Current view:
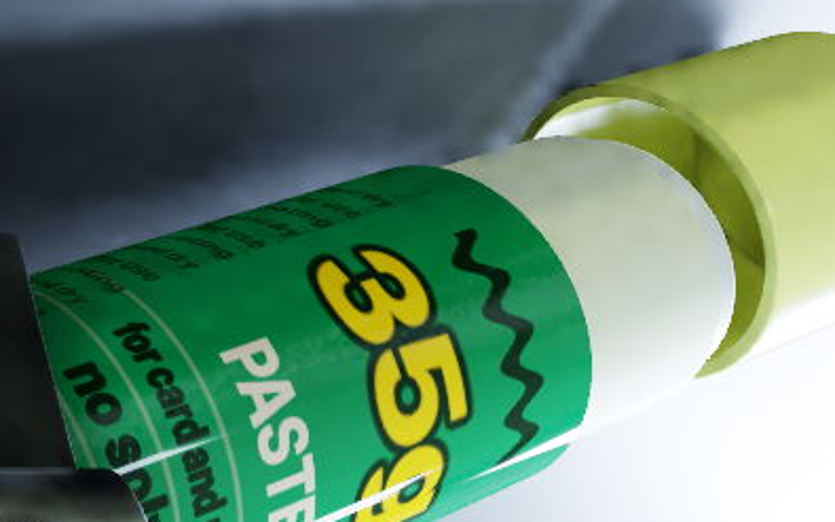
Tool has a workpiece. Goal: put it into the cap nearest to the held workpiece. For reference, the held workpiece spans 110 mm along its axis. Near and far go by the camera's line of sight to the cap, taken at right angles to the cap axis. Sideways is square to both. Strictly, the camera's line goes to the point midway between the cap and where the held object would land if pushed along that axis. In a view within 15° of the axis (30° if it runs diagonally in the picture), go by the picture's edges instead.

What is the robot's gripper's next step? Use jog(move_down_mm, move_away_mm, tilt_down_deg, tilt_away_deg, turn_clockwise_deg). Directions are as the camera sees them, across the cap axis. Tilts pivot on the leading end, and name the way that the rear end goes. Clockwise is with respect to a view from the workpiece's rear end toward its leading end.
jog(-1.9, -0.2, -1, 6, 0)
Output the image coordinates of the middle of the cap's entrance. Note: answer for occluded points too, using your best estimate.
[631, 232]
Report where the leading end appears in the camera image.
[612, 260]
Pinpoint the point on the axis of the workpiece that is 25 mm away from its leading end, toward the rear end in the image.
[442, 323]
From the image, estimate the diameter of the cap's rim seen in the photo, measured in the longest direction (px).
292 px
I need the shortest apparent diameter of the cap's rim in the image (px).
221 px
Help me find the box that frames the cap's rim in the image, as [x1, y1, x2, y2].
[517, 98, 763, 368]
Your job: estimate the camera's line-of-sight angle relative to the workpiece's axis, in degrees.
37.2°
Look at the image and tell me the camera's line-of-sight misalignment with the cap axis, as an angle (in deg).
42.4°
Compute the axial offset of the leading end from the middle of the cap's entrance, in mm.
3.7 mm
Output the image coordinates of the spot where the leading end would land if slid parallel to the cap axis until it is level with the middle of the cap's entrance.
[638, 251]
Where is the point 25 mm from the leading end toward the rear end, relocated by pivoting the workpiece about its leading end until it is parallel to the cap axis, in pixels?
[421, 327]
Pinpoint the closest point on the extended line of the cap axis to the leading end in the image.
[605, 241]
